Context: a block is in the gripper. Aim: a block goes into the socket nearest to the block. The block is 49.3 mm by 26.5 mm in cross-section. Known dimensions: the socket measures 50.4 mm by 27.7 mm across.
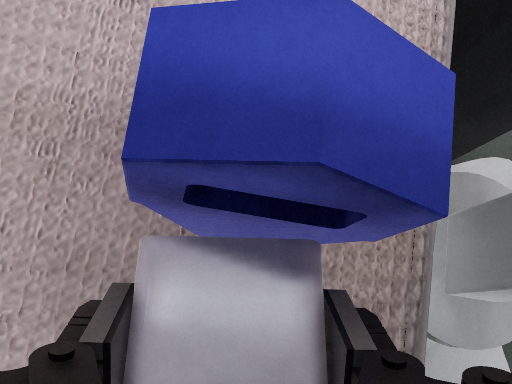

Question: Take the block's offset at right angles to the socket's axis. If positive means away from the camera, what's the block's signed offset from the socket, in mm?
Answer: +3.0 mm
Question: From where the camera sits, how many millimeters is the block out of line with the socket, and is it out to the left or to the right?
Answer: 9.7 mm, to the left
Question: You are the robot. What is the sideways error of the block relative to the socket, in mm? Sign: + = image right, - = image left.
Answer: -9.7 mm
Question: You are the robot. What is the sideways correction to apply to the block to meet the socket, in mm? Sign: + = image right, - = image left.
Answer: +9.7 mm
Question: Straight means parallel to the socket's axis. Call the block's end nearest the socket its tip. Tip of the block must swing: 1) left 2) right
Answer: 2
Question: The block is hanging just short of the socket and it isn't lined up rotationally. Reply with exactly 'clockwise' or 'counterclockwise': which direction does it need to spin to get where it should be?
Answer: clockwise
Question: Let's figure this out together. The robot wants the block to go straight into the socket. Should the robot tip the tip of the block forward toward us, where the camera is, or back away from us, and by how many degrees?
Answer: Forward toward us, 15 degrees.
